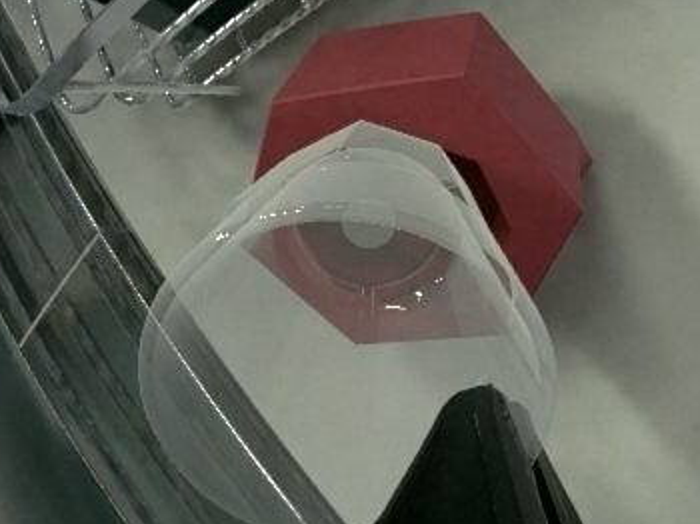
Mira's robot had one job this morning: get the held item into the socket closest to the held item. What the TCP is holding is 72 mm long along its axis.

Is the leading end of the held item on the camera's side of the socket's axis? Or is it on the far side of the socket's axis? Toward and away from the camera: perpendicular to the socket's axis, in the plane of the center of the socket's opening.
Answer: camera's side

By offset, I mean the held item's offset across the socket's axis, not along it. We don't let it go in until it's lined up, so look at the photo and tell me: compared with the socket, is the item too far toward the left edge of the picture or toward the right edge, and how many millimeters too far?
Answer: Toward the left edge, 8.0 mm

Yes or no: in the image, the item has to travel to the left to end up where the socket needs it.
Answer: No

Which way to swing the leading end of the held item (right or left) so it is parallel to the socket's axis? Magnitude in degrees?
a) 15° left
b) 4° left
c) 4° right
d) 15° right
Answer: c

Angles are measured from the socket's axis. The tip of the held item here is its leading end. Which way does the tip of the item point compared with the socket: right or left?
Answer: Left

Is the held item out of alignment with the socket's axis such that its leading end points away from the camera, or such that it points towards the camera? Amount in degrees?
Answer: 13° away

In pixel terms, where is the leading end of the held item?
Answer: (369, 218)

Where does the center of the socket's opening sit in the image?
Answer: (400, 228)

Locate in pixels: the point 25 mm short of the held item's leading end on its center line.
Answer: (362, 266)

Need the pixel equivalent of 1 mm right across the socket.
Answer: 3.9

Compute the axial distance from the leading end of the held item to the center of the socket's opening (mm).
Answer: 10.6

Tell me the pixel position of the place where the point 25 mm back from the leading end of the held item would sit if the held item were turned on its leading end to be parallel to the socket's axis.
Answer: (347, 286)

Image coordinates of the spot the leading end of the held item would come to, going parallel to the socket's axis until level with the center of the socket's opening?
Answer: (377, 194)
